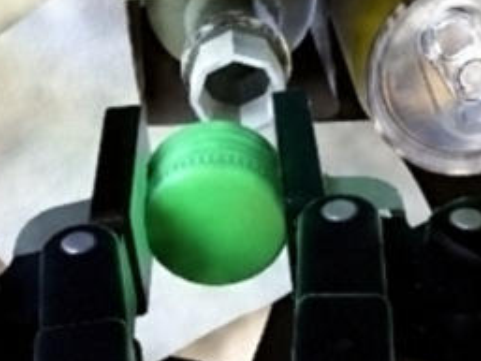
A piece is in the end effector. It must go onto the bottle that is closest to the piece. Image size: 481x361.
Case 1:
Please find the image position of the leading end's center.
[215, 179]

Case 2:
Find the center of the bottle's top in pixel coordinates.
[238, 97]

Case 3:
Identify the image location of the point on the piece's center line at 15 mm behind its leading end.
[216, 223]

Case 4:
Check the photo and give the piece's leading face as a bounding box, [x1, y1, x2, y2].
[146, 117, 284, 236]

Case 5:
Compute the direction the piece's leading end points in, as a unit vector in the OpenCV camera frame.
[-0.01, -0.50, 0.87]

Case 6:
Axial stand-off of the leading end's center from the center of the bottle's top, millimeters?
35.0 mm

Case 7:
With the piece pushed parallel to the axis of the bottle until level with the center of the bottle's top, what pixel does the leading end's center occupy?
[213, 97]
